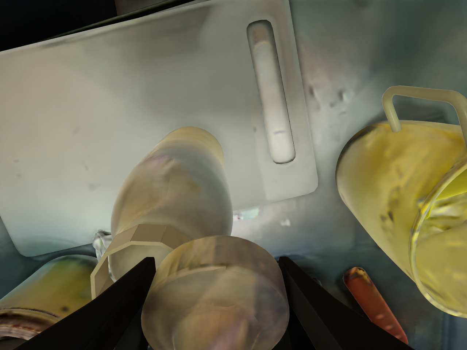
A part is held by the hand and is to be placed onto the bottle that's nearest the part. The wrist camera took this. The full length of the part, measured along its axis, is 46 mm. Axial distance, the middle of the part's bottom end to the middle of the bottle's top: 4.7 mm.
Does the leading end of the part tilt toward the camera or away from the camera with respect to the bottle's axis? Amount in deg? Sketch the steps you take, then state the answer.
Leading end at (218, 285)
20 mm back along its center line: (218, 334)
If it were straight, that would be at (219, 330)
The difference has a component of 4.8 px away from the camera
At about 2.92 px/mm, that's 4.8 / 2.92 = 1.6 mm
Its back end leans asin(1.6 / 20) = 5° that way, so its leading end points toward the camera
Answer: toward, 5°
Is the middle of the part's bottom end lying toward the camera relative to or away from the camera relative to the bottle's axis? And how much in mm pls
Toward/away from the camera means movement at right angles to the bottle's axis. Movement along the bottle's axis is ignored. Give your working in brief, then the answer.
Leading end at (218, 285), bottle at (145, 289)
Gap along the axis ≈ 4.7 mm
Pushed straight on, it lands at (218, 277)
Its miss has a component of 20.4 px toward the camera
Scale that way ≈ 2.41 px/mm
Offset = 20.4 / 2.41 = 8.5 mm
Answer: toward, 8.5 mm
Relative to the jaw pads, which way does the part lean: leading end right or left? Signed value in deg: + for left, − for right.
1
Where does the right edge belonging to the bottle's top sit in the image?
(199, 295)
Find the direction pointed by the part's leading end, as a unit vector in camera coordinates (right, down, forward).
[-0.05, -0.36, 0.93]
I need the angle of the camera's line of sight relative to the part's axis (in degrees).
41°
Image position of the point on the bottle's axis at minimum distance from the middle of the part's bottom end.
(142, 297)
